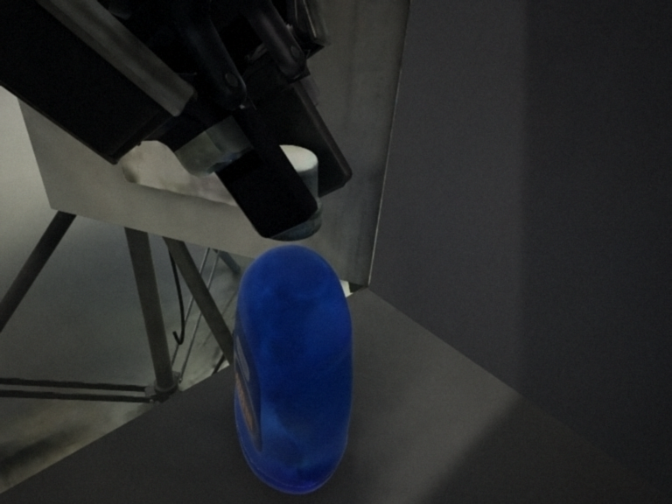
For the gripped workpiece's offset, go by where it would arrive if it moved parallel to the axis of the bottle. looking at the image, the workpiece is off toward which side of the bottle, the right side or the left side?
the left side

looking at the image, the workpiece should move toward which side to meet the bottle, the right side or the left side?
the right side

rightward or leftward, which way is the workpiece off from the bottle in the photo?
leftward

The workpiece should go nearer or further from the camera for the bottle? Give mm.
Nearer, 3 mm.

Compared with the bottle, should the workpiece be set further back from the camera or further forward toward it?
Further forward
